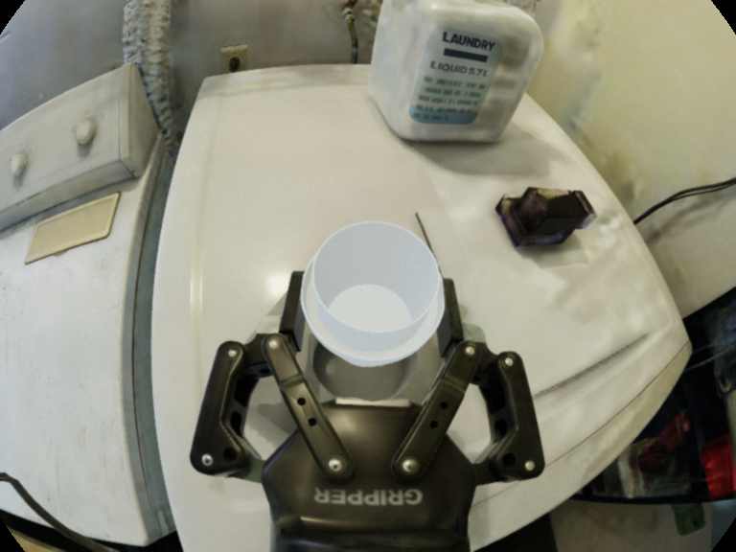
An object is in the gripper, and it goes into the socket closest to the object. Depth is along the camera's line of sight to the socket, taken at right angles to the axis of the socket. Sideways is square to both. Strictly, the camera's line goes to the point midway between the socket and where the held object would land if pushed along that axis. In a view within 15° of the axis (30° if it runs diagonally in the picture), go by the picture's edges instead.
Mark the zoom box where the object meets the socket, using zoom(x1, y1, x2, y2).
zoom(260, 150, 520, 410)
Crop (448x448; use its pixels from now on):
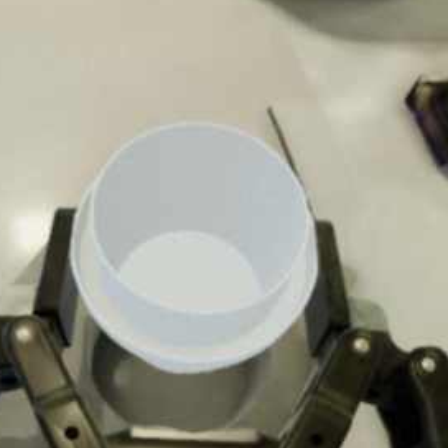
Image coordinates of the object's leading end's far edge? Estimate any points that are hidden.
(212, 233)
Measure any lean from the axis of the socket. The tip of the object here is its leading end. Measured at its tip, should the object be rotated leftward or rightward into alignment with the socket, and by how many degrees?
Leftward, 4°
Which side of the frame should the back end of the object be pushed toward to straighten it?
Right
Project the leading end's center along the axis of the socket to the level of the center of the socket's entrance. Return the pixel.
(185, 300)
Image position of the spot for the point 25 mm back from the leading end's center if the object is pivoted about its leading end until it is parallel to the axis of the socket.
(196, 271)
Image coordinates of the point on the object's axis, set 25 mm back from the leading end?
(191, 270)
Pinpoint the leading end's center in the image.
(186, 297)
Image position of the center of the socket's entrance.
(180, 346)
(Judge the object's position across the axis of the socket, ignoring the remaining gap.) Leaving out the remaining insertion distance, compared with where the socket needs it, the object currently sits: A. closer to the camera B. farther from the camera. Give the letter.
B
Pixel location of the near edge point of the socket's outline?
(145, 432)
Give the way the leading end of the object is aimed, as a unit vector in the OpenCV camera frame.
[-0.06, 0.50, 0.87]
